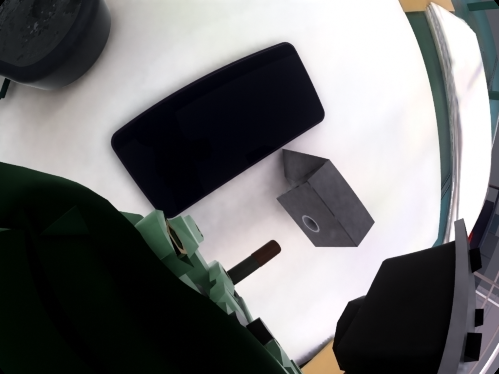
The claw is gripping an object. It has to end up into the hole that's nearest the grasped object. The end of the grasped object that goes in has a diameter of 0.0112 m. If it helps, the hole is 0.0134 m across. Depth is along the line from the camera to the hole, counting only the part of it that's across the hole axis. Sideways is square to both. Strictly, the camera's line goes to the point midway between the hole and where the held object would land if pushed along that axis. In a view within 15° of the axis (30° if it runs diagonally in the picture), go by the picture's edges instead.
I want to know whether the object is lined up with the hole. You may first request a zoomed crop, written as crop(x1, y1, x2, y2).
crop(230, 180, 350, 300)
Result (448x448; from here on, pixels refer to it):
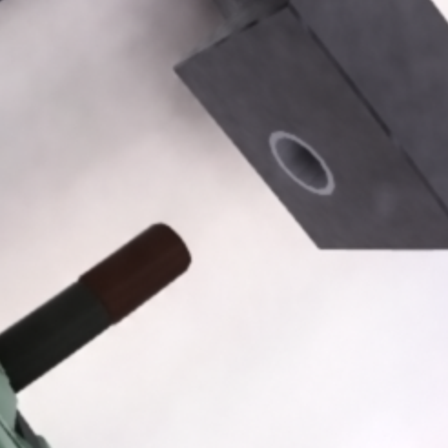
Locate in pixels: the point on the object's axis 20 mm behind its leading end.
[93, 303]
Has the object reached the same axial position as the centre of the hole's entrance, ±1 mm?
No
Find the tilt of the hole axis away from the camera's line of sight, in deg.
66
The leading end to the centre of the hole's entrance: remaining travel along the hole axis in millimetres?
27.0 mm
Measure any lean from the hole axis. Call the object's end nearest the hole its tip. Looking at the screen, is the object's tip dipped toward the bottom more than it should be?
Yes
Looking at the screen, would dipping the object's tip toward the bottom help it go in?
No
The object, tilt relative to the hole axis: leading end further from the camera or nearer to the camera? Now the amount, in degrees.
8° further
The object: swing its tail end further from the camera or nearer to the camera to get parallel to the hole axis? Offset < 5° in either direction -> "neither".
Further
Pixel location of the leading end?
[174, 243]
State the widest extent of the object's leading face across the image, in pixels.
57
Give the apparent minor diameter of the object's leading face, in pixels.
22
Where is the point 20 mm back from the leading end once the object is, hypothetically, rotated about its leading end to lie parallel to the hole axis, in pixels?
[98, 314]
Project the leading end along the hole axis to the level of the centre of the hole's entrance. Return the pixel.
[268, 152]
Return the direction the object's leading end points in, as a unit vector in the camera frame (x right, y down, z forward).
[0.79, -0.45, 0.42]
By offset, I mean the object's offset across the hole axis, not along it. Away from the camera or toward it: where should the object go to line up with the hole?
Toward it
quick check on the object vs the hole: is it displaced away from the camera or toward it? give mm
away from the camera, 7.2 mm
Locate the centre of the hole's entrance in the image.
[301, 163]
